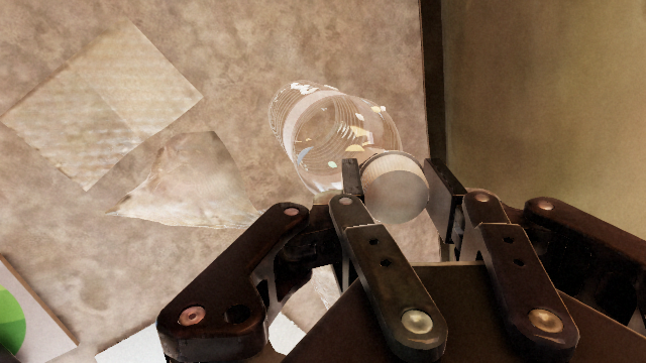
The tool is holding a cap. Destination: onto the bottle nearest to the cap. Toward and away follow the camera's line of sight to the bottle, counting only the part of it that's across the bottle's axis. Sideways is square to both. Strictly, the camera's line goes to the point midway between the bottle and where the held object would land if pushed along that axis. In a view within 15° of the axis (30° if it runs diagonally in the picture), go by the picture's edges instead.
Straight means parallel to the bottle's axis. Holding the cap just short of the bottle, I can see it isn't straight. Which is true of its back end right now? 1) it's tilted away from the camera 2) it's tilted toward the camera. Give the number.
2
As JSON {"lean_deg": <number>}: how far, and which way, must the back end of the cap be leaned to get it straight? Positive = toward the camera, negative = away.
{"lean_deg": -5}
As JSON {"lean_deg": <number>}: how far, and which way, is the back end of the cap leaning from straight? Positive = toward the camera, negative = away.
{"lean_deg": 5}
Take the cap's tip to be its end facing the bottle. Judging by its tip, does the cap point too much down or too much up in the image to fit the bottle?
up
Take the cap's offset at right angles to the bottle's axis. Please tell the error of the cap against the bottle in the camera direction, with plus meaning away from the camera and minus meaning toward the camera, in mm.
+2 mm
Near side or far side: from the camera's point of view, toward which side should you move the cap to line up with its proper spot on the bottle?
Near side
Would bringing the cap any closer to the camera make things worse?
No
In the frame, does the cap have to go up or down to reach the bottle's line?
It has to go down in the frame.
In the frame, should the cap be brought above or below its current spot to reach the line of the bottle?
Below
